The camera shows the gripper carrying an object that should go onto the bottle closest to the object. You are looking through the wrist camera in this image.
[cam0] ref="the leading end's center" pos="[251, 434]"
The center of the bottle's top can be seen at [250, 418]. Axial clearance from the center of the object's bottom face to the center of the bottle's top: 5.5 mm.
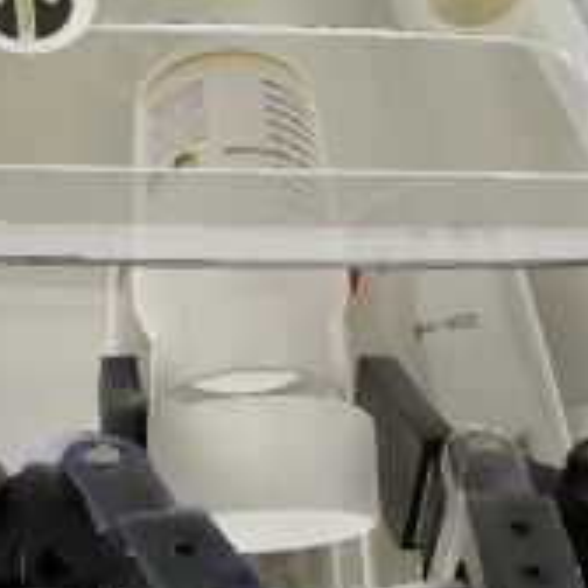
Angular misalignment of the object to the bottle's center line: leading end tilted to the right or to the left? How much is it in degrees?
Right, 1°
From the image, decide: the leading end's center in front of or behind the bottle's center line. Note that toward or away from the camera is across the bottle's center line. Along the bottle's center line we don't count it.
In front
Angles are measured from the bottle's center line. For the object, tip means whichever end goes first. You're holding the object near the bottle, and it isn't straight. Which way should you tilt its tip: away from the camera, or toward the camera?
away
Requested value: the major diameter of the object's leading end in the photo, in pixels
244 px
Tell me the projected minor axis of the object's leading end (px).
68 px
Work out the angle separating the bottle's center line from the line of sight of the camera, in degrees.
63°
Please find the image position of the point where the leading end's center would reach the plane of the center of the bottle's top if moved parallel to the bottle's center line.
[250, 407]
